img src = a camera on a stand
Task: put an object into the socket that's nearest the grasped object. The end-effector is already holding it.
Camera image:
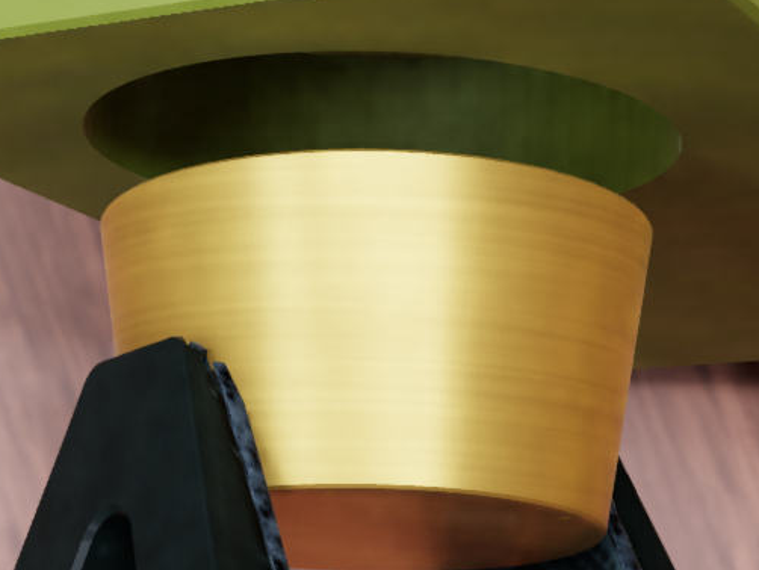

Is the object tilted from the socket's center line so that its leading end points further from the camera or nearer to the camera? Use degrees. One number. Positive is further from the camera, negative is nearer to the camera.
2
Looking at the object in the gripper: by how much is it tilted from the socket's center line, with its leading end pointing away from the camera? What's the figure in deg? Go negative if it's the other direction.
2
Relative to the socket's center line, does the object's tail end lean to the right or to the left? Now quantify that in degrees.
right, 1°
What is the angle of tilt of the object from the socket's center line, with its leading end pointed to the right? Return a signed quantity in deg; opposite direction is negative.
-1
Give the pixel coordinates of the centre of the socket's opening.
[381, 143]
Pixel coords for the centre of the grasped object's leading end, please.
[375, 231]
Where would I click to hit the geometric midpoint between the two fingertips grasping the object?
[350, 395]
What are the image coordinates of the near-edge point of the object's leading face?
[378, 146]
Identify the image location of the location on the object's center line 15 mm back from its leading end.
[372, 390]
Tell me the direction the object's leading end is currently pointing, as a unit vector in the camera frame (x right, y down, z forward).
[0.02, -0.97, 0.26]
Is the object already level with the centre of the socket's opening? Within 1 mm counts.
no
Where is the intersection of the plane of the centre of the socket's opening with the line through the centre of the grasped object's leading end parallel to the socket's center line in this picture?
[378, 141]
